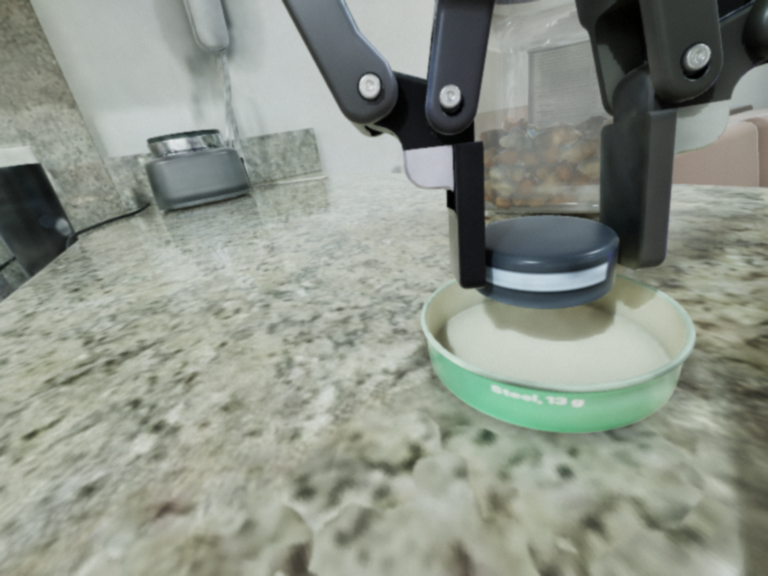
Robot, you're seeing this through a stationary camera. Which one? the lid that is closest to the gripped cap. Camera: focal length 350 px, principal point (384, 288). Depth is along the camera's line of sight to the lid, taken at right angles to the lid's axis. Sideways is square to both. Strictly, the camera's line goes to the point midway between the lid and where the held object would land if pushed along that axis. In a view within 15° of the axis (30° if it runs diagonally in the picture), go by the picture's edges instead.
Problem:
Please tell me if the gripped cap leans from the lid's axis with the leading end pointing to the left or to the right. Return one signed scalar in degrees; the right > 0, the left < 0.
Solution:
-1
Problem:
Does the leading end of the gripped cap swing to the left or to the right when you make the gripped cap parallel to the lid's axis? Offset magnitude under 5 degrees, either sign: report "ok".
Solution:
ok
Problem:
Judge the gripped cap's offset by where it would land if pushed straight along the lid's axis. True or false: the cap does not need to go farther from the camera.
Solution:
True
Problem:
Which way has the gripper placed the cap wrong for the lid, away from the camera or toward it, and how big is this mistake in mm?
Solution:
Away from the camera, 4 mm.
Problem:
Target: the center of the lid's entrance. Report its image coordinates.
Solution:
(539, 306)
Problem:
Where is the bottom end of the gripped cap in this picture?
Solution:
(537, 277)
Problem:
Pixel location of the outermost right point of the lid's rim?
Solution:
(682, 313)
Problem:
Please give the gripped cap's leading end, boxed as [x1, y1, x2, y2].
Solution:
[470, 253, 613, 309]
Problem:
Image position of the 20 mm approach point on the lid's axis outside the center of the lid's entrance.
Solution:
(541, 245)
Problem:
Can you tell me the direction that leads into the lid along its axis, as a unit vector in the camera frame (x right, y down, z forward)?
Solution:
[0.15, 0.90, 0.41]
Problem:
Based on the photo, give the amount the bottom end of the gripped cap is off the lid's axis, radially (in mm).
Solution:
4
